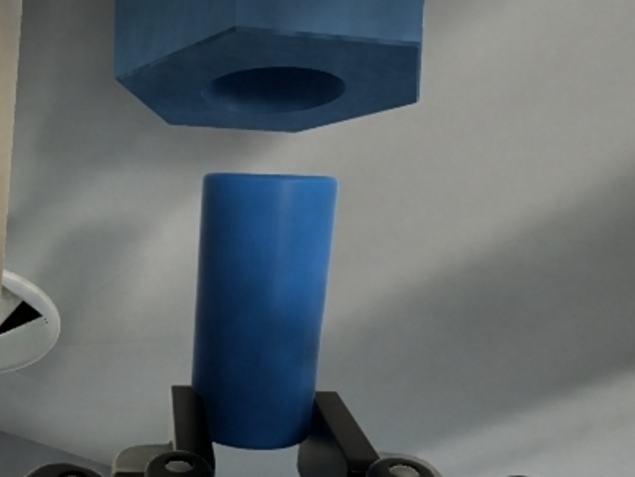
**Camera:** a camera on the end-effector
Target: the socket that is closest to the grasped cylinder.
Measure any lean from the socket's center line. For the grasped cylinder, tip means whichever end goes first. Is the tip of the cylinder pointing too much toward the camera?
Yes
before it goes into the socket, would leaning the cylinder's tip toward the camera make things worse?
yes
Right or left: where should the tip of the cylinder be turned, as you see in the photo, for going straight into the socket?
left
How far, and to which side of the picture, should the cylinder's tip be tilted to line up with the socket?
3° to the left
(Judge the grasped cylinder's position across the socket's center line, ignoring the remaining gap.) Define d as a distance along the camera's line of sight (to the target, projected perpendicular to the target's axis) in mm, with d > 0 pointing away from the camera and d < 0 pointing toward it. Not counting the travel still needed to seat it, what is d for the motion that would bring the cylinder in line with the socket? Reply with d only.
-2.3
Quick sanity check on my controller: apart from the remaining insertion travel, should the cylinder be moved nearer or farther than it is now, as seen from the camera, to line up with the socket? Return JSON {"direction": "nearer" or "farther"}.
{"direction": "nearer"}
